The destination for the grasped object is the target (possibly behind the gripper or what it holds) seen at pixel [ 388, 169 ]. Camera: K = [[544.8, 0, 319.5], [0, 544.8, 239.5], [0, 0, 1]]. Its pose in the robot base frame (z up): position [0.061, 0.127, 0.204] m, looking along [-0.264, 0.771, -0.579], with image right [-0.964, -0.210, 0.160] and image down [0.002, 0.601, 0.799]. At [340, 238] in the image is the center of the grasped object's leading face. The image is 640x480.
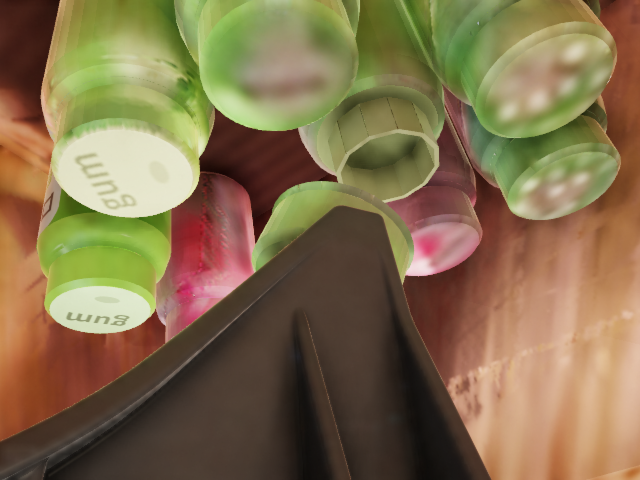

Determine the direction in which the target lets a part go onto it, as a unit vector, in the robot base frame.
[0.00, 0.00, -1.00]
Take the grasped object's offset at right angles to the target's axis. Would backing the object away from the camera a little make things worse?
No
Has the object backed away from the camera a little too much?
No
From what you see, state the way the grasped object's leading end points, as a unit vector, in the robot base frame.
[-0.47, -0.01, -0.88]
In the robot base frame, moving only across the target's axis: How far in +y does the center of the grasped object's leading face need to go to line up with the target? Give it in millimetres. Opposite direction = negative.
0.0
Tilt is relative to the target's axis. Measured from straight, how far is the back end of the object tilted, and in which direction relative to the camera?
13.0°, toward the camera
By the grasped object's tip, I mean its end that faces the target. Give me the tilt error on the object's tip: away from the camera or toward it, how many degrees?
Away from the camera, 13.0°
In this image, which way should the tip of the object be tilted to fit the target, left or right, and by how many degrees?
Left, 25.4 degrees
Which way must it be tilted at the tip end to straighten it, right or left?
left
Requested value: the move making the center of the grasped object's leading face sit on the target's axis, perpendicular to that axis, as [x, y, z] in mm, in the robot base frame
[-20.0, 0.0, 0.0]
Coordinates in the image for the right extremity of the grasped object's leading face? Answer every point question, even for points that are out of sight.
[413, 242]
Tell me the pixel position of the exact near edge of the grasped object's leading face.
[328, 181]
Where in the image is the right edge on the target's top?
[440, 154]
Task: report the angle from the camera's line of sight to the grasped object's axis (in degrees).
49.9°
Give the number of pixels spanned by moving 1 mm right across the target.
3.4
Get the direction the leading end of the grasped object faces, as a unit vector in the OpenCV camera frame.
[0.32, -0.71, 0.63]
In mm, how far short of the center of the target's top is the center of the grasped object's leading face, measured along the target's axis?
26.1 mm
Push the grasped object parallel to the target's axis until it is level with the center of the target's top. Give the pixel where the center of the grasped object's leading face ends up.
[324, 167]
